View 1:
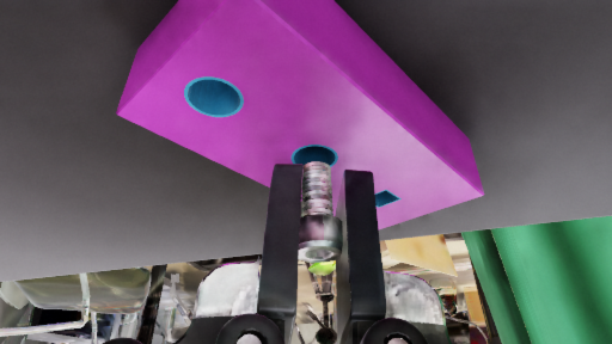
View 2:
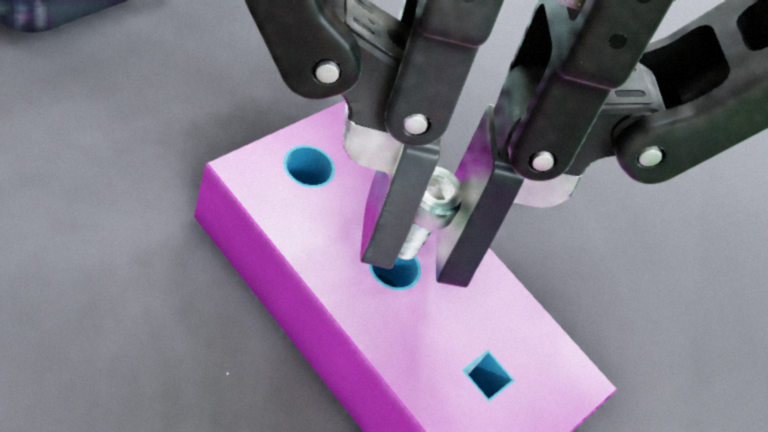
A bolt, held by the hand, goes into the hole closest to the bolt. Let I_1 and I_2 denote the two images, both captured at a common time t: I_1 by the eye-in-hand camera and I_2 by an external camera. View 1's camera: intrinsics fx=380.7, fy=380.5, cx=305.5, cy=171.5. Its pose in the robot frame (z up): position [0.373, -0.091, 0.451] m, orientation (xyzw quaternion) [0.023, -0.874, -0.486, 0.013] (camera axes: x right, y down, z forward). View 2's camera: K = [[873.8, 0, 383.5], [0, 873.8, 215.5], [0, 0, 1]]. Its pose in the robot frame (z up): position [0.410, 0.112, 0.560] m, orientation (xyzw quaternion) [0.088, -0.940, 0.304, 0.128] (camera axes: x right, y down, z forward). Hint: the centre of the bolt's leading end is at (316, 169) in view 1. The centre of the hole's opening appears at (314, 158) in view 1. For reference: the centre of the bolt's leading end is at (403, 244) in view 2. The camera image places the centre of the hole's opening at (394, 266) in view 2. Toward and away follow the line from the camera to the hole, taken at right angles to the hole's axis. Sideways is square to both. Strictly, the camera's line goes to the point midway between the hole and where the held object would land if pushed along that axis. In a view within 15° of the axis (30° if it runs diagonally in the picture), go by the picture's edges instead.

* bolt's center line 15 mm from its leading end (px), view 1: (317, 221)
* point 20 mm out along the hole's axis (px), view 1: (315, 224)
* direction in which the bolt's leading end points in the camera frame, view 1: [-0.01, -0.85, 0.53]
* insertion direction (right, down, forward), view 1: [0.00, -0.85, 0.53]
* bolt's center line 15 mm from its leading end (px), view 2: (425, 209)
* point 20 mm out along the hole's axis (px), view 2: (422, 220)
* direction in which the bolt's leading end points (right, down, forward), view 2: [-0.31, 0.55, 0.78]
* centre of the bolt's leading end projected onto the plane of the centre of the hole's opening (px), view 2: (396, 256)
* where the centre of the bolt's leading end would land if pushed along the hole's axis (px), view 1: (315, 152)

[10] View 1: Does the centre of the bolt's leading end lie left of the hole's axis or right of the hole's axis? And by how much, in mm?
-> 0.4 mm right

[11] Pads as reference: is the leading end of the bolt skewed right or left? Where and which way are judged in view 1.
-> left

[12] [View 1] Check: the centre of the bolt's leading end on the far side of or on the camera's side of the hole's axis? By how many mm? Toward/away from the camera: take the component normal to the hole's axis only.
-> 2.7 mm to the camera's side

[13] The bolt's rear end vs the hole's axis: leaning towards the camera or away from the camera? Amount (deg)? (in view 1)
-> 0 degrees

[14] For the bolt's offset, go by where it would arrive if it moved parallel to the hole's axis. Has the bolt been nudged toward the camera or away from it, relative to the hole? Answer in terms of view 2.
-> Away from it

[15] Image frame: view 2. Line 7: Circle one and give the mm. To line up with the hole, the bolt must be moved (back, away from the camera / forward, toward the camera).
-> Forward, toward the camera, 2.6 mm
